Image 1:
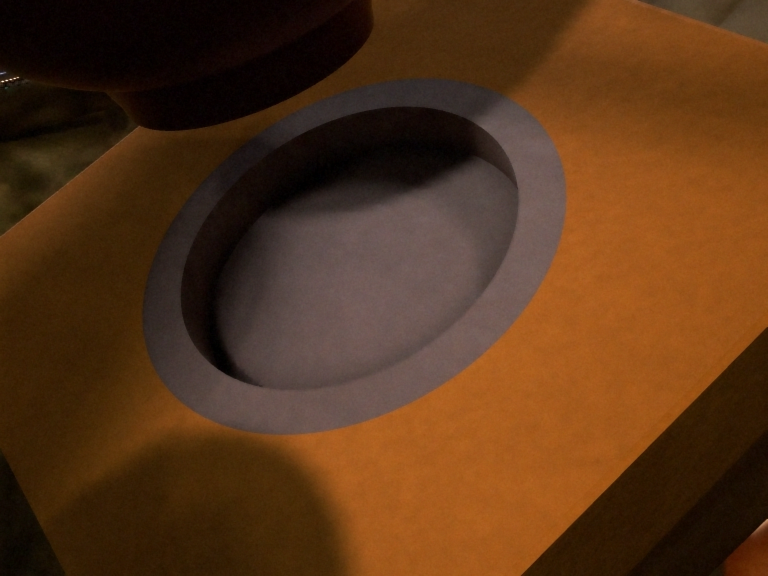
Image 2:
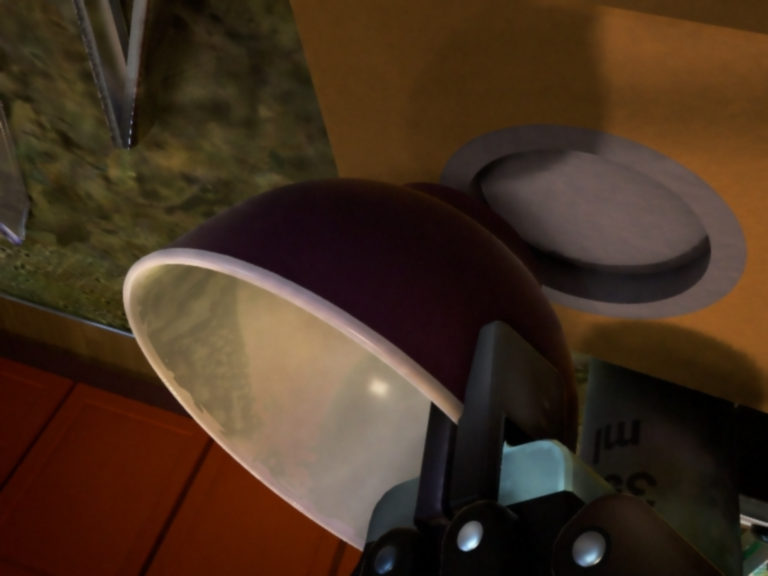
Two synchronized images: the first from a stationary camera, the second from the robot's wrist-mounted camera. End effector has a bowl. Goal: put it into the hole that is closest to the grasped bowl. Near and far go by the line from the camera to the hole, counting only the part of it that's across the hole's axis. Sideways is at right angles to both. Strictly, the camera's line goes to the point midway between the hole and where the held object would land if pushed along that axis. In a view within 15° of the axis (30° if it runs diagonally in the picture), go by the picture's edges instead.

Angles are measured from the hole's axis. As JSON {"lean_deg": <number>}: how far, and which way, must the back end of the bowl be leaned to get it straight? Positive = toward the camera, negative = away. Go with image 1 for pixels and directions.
{"lean_deg": 10}
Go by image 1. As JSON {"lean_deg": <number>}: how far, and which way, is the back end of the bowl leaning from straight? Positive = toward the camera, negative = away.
{"lean_deg": -10}
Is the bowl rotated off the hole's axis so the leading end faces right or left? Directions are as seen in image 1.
Left
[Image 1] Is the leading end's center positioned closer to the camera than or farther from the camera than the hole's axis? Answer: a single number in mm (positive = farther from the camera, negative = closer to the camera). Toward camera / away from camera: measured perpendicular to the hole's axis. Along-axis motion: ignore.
29.8
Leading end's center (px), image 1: [249, 59]
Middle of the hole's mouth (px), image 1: [341, 233]
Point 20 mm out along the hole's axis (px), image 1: [297, 161]
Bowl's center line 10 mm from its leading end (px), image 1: [228, 11]
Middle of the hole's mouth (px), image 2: [580, 234]
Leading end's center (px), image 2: [454, 258]
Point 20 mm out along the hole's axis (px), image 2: [559, 292]
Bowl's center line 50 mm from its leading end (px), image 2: [352, 396]
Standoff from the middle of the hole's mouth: 24.9 mm
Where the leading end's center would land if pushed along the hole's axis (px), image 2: [486, 189]
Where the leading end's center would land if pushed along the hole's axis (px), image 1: [302, 148]
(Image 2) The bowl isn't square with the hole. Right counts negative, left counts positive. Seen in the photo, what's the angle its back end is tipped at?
9°
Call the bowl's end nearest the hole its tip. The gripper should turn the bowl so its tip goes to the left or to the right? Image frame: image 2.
So the tip goes to the left.
